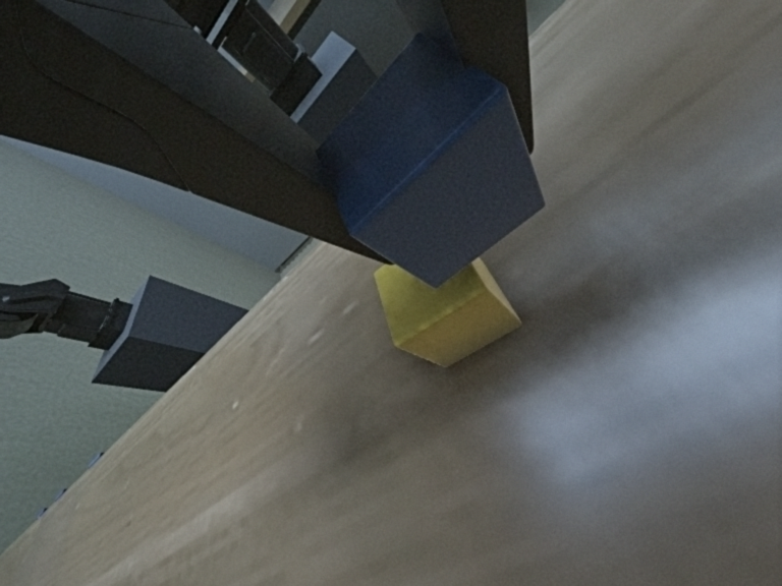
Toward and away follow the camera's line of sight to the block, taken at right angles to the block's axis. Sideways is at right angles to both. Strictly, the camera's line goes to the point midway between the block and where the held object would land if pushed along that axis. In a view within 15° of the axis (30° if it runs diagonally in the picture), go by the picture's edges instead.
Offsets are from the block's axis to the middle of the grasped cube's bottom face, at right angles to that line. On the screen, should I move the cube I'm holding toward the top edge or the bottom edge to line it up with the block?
bottom
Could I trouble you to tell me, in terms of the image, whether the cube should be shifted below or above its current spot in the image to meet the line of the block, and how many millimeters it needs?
Below, 17.1 mm
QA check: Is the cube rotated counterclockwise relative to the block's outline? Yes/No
Yes
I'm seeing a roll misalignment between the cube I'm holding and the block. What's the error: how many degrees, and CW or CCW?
3° CCW
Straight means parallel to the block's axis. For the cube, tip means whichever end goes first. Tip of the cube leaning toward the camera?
No
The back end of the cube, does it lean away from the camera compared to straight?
No
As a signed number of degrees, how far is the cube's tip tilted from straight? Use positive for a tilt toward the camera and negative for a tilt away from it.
-7°
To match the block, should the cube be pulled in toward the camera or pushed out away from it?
Pushed out
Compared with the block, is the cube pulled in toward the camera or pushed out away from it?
Pulled in
